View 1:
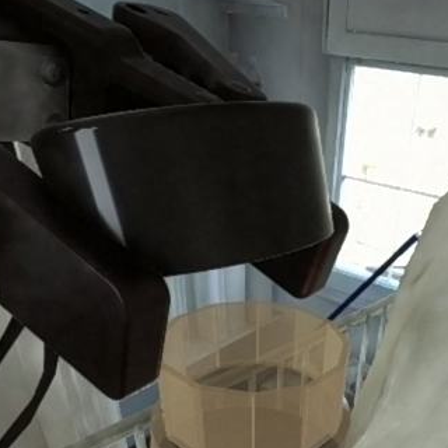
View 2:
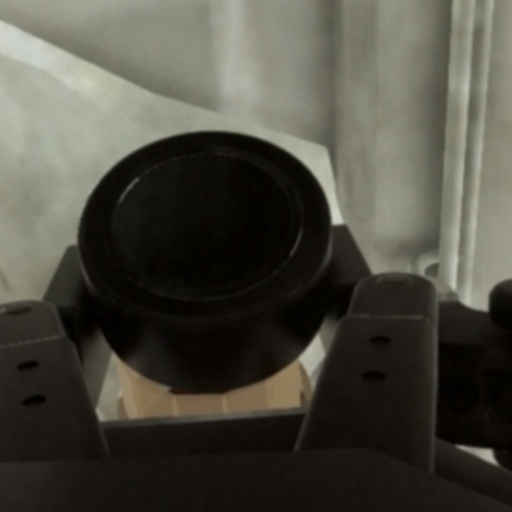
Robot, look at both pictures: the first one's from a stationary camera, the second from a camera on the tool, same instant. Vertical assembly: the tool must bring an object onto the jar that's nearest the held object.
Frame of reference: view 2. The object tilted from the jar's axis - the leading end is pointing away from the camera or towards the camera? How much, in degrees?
16.0° away

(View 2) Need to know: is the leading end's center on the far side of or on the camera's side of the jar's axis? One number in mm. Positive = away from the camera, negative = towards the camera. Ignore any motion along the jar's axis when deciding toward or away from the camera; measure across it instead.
-7.6

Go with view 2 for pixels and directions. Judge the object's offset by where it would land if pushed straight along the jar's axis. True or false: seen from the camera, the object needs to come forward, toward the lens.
False

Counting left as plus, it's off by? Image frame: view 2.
-1.9 mm
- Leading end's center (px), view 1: (213, 247)
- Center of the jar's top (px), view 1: (254, 339)
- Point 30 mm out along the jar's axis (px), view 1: (254, 182)
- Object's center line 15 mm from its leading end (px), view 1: (191, 158)
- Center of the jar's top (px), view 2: (206, 332)
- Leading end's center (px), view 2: (211, 286)
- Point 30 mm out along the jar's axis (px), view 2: (192, 209)
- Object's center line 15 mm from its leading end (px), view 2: (205, 236)
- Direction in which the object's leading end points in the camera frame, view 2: [0.08, 0.71, 0.70]
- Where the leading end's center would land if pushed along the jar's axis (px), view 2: (218, 356)
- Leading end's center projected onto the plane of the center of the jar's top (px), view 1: (218, 331)
